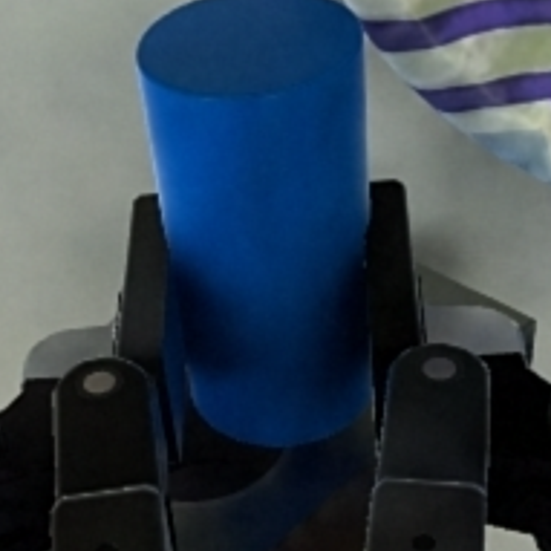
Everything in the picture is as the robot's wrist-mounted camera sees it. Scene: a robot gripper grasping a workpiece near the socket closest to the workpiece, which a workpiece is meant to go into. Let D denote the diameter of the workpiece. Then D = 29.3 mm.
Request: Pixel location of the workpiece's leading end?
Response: (283, 382)

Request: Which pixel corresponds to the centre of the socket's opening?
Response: (196, 432)

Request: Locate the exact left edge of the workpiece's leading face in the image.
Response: (191, 393)

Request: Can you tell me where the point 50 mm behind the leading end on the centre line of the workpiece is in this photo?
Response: (255, 106)

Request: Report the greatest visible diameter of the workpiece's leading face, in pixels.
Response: 184 px

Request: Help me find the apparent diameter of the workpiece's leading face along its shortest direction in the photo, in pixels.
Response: 124 px

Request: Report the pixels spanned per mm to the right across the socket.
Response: 6.1

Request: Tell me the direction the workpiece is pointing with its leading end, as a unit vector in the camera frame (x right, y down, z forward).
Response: [0.11, 0.74, 0.67]

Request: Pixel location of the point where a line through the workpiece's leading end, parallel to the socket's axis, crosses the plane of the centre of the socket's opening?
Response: (286, 424)

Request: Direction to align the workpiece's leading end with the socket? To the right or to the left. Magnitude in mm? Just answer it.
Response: left, 15 mm

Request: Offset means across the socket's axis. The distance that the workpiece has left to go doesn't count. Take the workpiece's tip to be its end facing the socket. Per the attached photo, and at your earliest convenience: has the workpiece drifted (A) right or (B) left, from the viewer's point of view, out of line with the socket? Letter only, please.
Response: A

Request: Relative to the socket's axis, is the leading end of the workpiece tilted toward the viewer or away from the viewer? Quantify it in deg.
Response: toward, 1°

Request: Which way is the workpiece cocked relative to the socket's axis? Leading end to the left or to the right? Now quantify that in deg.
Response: right, 1°

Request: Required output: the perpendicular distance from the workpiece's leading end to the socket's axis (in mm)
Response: 15 mm
